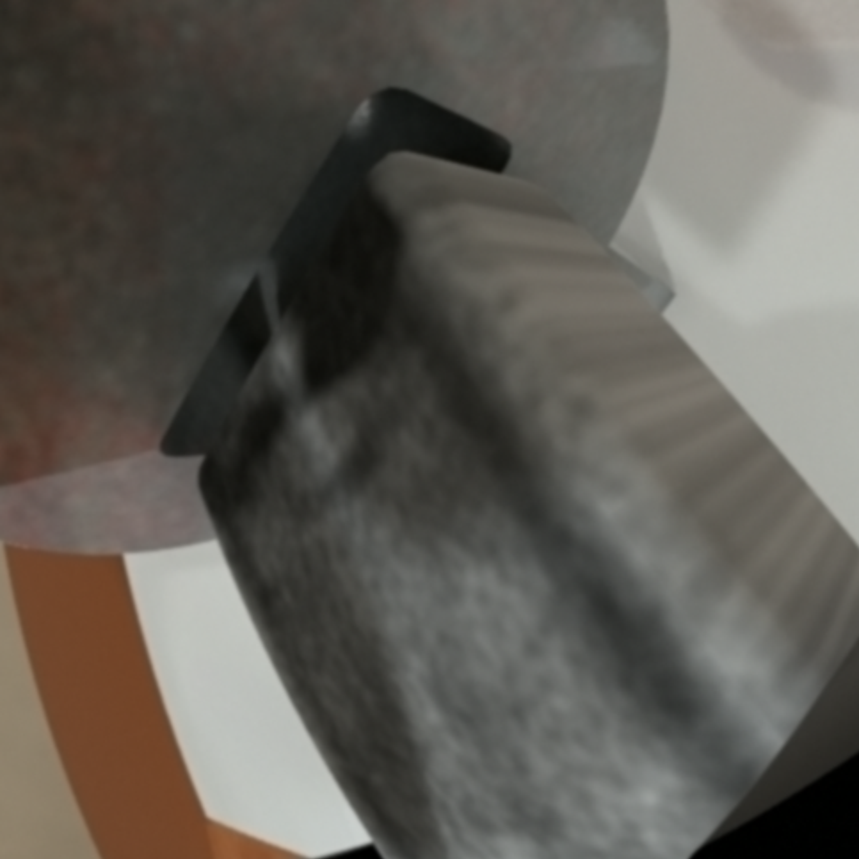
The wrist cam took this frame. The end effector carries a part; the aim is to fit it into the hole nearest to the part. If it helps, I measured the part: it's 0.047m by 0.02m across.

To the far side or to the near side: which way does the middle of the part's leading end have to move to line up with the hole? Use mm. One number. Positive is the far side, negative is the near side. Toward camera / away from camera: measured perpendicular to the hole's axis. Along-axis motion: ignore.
0.4

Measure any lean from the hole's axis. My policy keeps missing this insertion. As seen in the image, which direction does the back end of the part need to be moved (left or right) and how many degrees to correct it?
Right, 5 degrees

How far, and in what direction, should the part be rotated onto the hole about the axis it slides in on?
7 degrees clockwise

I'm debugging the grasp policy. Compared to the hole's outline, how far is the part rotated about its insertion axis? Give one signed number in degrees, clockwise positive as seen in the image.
-7°

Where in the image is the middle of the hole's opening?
(325, 312)

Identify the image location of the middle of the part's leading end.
(340, 341)

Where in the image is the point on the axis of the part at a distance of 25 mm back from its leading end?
(471, 564)

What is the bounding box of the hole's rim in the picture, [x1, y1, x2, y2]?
[151, 76, 522, 458]

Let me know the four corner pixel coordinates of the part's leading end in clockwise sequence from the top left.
(373, 134), (532, 175), (325, 453), (187, 470)

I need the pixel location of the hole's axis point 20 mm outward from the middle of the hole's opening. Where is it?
(432, 466)

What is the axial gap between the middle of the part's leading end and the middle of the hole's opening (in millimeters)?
4.2

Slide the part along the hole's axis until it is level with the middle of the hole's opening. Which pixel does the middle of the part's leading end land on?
(321, 311)

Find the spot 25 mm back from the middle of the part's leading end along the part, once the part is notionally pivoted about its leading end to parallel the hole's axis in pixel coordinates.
(491, 551)
